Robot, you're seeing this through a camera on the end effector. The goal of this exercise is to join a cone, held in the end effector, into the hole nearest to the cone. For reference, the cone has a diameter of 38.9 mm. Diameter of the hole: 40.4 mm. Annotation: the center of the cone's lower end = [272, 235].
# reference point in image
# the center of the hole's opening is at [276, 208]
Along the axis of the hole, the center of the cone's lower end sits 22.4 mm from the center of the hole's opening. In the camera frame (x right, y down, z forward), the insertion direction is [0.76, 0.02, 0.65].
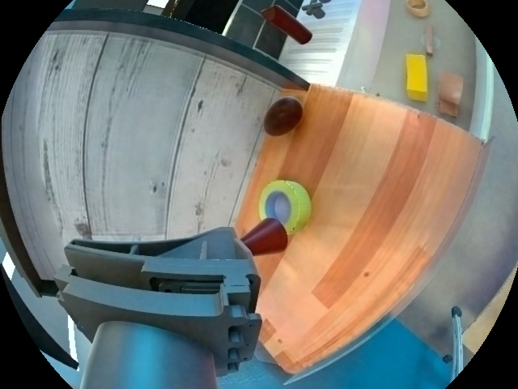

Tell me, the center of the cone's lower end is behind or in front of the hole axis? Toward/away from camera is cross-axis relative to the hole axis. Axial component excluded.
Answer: in front

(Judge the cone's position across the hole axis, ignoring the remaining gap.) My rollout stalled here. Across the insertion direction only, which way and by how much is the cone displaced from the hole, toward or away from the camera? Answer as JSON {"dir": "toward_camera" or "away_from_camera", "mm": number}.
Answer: {"dir": "toward_camera", "mm": 11.1}

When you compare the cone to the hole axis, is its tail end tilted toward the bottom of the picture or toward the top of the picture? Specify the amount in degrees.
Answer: down, 9 degrees

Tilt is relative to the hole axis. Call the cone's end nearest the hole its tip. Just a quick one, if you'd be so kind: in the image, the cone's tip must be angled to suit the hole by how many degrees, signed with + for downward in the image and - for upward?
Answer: +9°

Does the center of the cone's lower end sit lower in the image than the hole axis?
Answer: yes

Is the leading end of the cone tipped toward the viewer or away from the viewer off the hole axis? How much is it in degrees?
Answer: away, 3 degrees

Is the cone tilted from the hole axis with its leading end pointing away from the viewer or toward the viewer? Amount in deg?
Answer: away, 3 degrees

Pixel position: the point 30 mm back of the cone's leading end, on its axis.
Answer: [251, 245]

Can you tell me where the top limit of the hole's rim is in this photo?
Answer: [274, 191]

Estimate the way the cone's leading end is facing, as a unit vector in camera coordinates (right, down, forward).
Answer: [0.69, -0.12, 0.71]

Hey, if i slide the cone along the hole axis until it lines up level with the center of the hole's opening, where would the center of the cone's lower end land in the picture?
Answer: [287, 233]

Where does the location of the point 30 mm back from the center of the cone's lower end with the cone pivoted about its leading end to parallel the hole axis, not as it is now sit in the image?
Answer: [249, 240]
